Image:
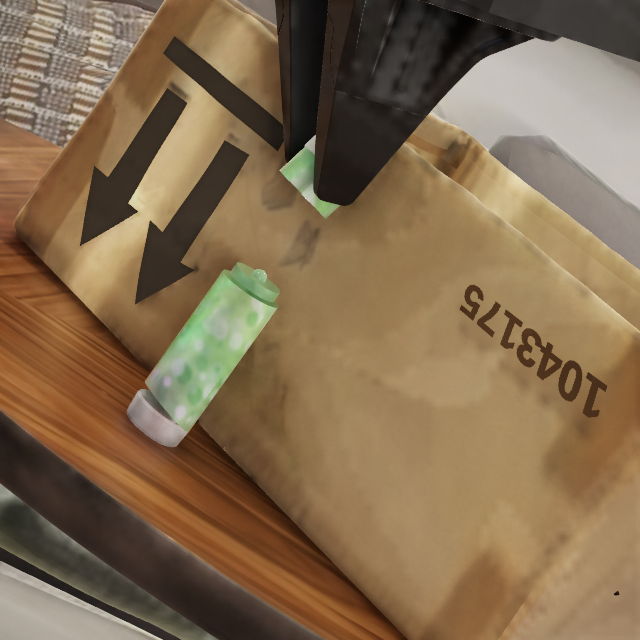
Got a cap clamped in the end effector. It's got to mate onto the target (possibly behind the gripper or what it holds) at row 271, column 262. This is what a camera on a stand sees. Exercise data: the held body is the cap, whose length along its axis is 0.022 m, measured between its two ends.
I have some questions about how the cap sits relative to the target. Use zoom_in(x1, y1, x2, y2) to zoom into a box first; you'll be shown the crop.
zoom_in(190, 120, 380, 310)
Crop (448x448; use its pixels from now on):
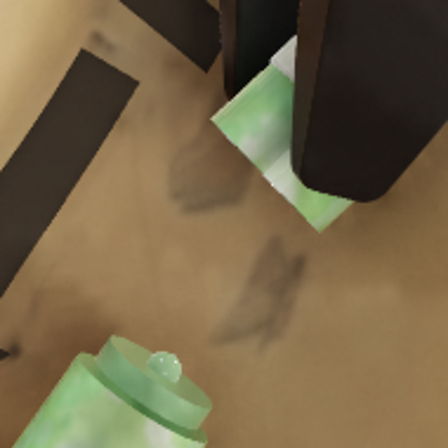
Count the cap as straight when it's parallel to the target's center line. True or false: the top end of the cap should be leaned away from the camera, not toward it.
False
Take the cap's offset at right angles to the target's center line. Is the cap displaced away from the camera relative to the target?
Yes
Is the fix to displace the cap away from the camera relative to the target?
No
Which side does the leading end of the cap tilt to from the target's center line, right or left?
Left
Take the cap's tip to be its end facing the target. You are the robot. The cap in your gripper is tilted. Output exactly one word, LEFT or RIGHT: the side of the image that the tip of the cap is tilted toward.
LEFT
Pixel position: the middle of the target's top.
(171, 357)
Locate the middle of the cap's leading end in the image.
(264, 177)
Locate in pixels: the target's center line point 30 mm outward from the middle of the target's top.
(312, 150)
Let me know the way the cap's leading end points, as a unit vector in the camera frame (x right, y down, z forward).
[-0.73, 0.69, 0.05]
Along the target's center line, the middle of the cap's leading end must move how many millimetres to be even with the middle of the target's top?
24 mm
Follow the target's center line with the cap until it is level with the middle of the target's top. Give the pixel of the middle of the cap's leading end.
(153, 339)
